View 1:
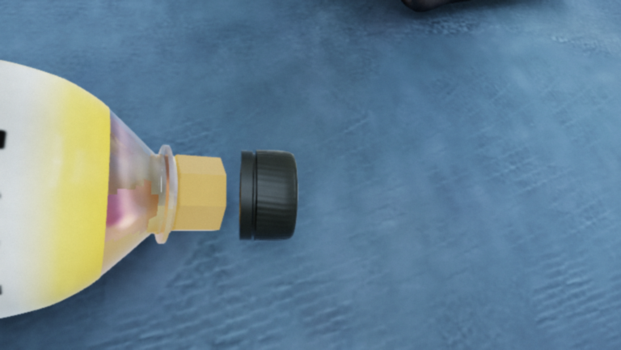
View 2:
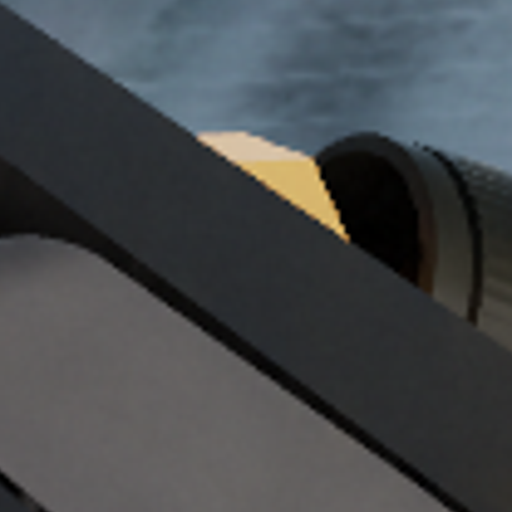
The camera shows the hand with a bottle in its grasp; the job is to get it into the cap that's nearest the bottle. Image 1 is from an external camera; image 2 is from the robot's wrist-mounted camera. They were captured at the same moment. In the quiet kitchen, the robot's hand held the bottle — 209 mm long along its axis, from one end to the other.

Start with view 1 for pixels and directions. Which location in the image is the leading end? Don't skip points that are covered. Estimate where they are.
(216, 194)
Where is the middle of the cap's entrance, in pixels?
(239, 195)
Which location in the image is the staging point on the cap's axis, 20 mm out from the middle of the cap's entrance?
(175, 194)
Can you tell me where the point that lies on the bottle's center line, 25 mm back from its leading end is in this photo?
(132, 192)
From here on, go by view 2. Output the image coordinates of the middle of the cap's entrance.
(332, 285)
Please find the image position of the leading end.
(261, 265)
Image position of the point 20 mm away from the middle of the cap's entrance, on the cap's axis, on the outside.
(139, 236)
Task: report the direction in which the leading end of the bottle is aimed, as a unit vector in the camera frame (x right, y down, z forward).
[0.89, -0.02, 0.46]
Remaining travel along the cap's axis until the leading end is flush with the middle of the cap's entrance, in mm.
7.5 mm
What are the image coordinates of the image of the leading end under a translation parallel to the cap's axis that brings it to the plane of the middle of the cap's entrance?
(332, 283)
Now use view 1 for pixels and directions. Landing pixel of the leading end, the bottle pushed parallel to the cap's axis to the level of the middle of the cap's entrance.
(239, 195)
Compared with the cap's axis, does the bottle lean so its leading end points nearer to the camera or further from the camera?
further
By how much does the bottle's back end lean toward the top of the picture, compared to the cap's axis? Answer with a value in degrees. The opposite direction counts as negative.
1
